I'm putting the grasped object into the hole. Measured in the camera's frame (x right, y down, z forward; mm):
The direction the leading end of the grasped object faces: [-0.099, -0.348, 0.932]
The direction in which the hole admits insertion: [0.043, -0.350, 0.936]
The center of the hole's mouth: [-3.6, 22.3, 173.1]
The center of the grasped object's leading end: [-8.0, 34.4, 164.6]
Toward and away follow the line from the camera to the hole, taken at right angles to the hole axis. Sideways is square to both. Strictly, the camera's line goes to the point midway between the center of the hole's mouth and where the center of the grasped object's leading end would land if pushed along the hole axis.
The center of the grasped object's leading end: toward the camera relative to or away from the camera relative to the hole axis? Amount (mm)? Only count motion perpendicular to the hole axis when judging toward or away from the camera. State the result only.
Away, 8.8 mm
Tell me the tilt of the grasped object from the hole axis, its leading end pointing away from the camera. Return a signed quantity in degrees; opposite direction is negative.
1
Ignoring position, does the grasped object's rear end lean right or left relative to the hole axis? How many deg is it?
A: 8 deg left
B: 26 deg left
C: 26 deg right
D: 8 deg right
D
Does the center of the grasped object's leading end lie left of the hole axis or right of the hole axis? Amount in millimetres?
Left, 2.7 mm
